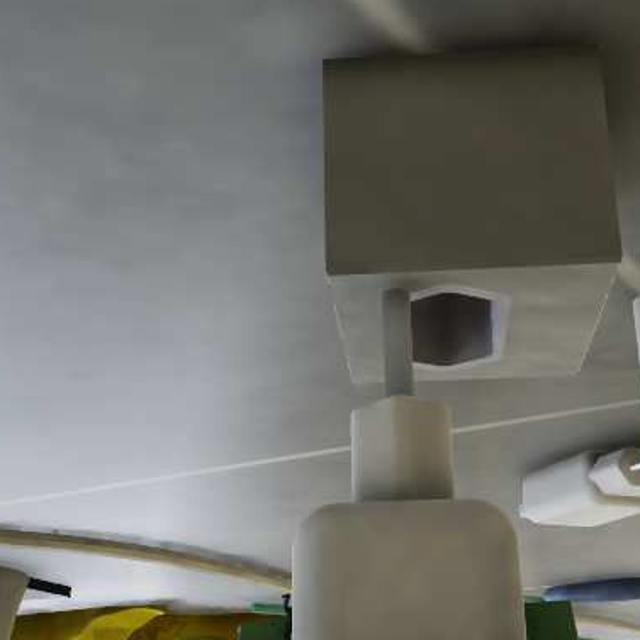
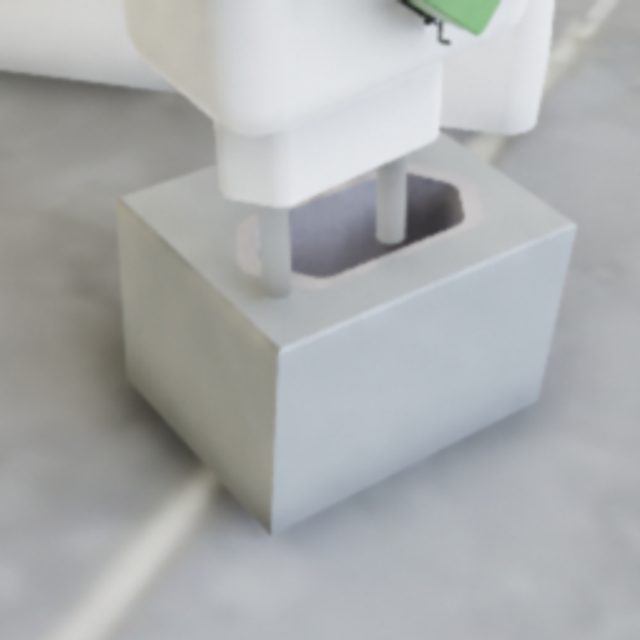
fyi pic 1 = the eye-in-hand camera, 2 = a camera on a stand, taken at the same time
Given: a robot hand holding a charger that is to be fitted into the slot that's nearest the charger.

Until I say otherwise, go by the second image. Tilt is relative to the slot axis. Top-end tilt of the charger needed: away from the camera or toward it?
The top end needs tilting 3° away from the camera.
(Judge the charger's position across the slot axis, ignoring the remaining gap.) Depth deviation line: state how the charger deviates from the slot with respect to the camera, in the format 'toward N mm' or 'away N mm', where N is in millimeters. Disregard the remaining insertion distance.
toward 12.2 mm
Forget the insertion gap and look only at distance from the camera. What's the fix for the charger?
Move it away from the camera.
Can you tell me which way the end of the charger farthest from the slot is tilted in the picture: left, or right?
Left
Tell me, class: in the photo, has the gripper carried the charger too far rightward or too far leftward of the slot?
It has carried it too far leftward.
